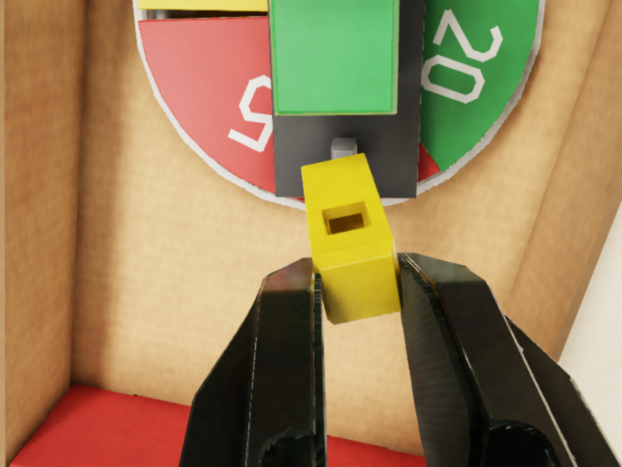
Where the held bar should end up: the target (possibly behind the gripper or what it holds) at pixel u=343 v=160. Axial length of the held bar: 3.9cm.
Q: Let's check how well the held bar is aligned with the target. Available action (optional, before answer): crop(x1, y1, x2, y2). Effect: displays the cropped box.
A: crop(220, 120, 390, 290)
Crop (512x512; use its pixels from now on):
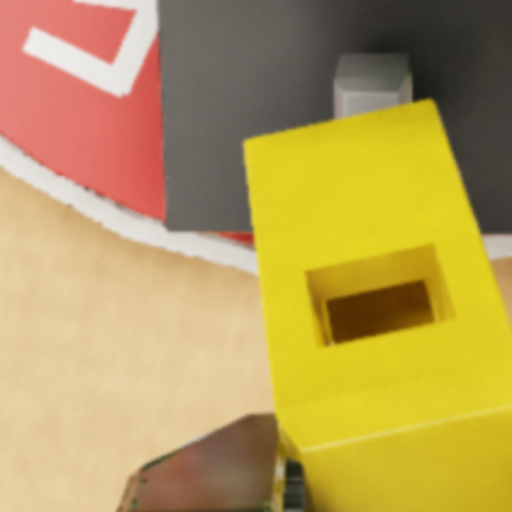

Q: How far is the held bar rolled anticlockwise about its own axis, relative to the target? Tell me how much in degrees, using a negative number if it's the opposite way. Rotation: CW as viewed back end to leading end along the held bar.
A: 11

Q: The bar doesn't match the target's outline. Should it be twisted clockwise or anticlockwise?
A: clockwise

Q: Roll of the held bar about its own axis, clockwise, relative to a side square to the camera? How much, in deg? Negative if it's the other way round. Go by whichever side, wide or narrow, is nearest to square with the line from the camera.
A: 1

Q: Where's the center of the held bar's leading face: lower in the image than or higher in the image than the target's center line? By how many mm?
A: 0.4 mm lower

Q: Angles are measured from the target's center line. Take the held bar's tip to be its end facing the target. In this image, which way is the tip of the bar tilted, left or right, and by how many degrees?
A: Left, 9 degrees

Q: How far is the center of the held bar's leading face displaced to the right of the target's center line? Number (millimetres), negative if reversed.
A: -0.2

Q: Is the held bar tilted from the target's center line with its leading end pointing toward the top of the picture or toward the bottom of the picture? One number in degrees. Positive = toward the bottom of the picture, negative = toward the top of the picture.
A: -10

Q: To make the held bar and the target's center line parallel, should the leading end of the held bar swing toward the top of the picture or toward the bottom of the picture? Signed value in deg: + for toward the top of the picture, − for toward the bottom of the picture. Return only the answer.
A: -10
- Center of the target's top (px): [371, 120]
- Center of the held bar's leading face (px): [355, 202]
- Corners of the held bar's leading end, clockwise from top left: [242, 138], [433, 96], [463, 263], [282, 303]
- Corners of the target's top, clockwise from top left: [336, 87], [405, 87], [404, 153], [337, 153]
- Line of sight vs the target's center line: 14°
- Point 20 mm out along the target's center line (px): [360, 184]
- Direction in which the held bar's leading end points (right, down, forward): [-0.06, -0.51, 0.86]
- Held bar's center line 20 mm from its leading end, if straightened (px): [340, 292]
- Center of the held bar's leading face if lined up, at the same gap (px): [358, 197]
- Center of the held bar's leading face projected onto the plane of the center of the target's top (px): [368, 125]
